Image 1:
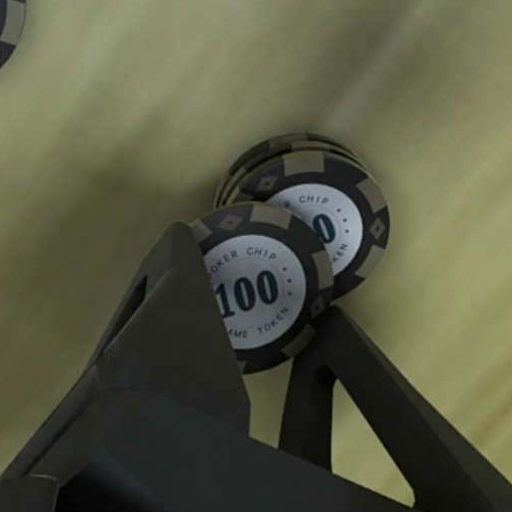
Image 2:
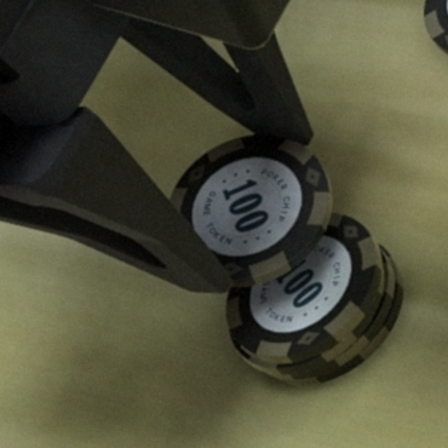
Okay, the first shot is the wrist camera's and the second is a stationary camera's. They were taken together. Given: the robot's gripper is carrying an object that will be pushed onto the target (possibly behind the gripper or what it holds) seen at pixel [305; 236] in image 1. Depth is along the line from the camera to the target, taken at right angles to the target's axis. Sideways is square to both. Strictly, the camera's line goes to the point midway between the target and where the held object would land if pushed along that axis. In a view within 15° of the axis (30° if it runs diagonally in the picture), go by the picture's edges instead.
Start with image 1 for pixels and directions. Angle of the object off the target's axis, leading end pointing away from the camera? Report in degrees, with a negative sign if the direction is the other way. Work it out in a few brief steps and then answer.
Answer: If it were straight, the object would be seen about 33° from end-on
It's seen about 25° from end-on
Its rear end leans 33 - 25 = 8° closer to the camera, so its leading end points farther from the camera
=> 8
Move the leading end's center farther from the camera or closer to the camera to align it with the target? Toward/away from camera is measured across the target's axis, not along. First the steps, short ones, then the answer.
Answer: Image 1: leading end at (244, 288), target at (305, 236)
Image 2: leading end at (250, 213), target at (299, 283)
Let g be the gap along the axis, d the offset away from image 1's camera, and s the offset to the right in image 1
s ≈ -16.8 mm
In image 1 it looks 6.0 mm out along the axis: 0.51 g + 0.86 d + 0.07 s = 6.0
In image 2 it looks 20.0 mm out along the axis: 0.72 g + 0.15 d - 0.67 s = 20.0
Solving: g = 11.9 mm, d = 1.3 mm
=> Closer
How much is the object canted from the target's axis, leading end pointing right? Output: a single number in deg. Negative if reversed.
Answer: -10
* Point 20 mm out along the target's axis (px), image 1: (322, 281)
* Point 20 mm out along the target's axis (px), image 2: (257, 235)
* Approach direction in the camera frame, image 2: [0.49, 0.55, 0.68]
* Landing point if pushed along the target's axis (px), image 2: (274, 240)
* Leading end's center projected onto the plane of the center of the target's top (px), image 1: (238, 262)
